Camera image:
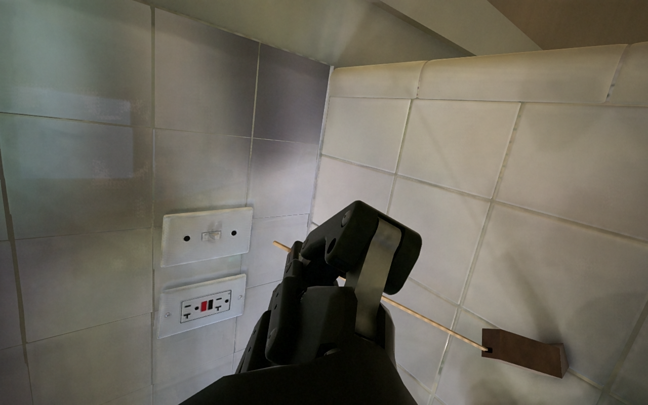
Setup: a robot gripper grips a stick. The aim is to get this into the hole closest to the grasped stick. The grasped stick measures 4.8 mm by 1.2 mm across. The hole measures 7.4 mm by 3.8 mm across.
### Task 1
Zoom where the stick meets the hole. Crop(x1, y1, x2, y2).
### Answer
crop(420, 290, 520, 390)
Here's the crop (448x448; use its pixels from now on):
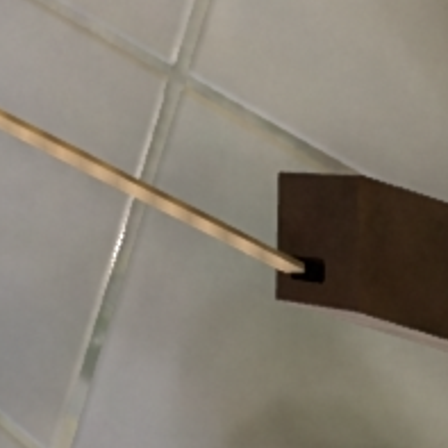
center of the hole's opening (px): (307, 269)
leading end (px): (294, 268)
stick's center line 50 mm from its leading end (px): (57, 147)
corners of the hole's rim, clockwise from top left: (290, 254), (324, 258), (324, 283), (290, 279)
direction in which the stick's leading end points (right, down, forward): [0.86, 0.48, 0.18]
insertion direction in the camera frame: [0.93, 0.34, 0.14]
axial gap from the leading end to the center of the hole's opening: 2.5 mm
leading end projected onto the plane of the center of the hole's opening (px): (307, 272)
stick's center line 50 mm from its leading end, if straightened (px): (30, 186)
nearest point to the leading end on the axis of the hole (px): (294, 265)
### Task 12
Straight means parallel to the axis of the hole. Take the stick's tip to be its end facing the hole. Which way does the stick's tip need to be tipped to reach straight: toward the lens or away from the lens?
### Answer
Toward the lens, by 5°.
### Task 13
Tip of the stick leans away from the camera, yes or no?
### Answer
Yes
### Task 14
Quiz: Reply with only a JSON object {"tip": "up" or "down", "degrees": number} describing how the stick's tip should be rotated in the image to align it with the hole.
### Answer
{"tip": "up", "degrees": 8}
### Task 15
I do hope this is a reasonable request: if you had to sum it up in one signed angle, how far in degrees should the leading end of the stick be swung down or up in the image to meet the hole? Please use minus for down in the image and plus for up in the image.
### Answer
+8°
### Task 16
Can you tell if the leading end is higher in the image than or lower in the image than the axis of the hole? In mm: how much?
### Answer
lower, 0.5 mm
